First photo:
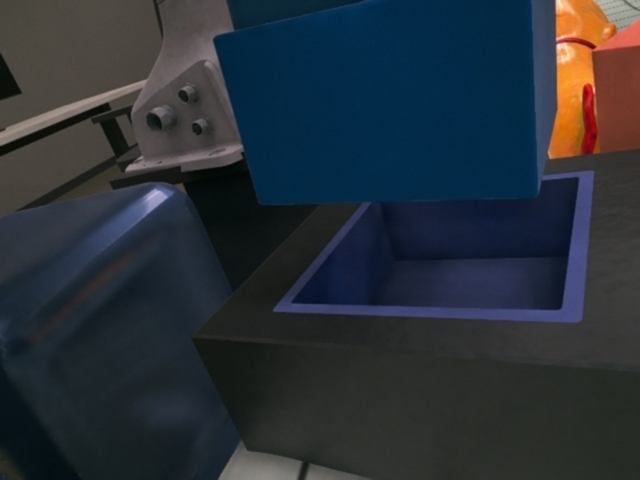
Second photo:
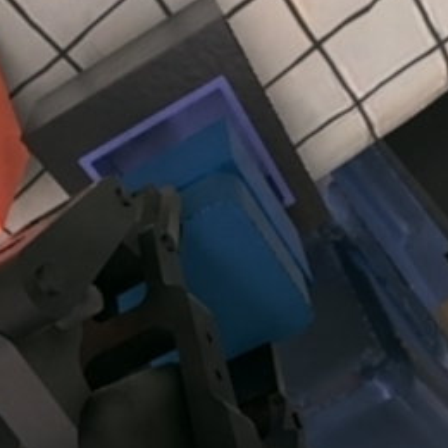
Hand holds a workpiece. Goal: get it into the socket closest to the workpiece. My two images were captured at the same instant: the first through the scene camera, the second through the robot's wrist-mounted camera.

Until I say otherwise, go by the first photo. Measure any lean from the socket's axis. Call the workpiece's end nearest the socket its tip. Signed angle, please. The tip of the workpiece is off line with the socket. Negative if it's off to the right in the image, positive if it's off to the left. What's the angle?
4.8°
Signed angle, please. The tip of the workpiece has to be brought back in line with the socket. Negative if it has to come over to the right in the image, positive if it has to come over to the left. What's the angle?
-4.8°
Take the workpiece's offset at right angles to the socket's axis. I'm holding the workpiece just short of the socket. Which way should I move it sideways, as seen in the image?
Right.
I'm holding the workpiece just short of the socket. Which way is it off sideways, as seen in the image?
Left.
